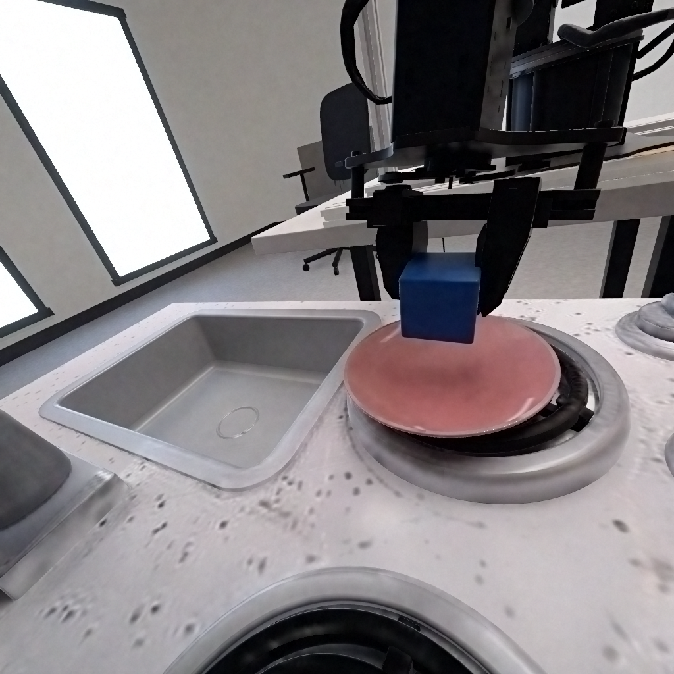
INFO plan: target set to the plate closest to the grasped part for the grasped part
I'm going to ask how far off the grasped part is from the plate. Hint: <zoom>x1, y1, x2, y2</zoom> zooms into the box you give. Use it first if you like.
<zoom>300, 150, 670, 520</zoom>
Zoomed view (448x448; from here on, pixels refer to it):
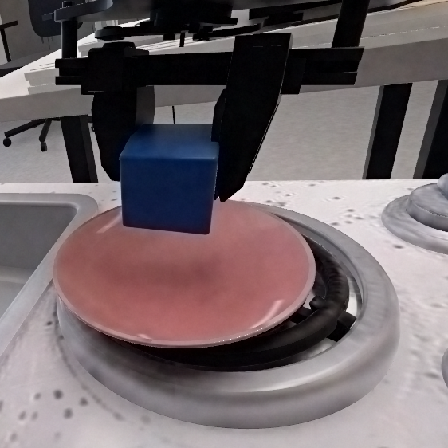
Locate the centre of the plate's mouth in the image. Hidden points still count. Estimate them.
(169, 251)
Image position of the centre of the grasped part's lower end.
(169, 210)
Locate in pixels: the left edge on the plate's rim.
(60, 257)
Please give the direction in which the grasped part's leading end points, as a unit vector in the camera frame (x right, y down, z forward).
[0.15, 0.82, 0.56]
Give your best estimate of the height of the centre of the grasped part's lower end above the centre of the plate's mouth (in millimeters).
19.1 mm
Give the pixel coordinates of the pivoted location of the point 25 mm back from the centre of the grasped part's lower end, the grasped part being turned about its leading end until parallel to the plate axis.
(164, 149)
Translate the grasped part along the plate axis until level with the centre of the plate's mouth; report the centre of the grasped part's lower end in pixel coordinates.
(172, 250)
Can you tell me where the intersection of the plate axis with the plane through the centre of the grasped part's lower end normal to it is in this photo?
(166, 211)
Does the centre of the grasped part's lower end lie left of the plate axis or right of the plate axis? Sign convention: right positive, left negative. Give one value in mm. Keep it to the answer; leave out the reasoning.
+1.0
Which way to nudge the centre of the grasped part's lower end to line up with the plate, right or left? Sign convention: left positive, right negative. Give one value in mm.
+1.0
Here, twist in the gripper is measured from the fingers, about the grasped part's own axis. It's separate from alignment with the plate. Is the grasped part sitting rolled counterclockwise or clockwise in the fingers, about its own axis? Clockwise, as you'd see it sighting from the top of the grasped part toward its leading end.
Counterclockwise
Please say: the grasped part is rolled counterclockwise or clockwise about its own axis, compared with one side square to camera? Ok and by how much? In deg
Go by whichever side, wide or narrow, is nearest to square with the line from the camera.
Clockwise, 7 degrees
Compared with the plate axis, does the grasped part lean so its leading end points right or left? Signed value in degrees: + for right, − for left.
-5
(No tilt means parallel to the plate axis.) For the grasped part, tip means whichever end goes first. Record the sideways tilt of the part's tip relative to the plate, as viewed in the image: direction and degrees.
Left, 5°
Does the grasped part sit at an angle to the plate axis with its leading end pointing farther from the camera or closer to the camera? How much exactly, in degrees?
Farther, 4 degrees
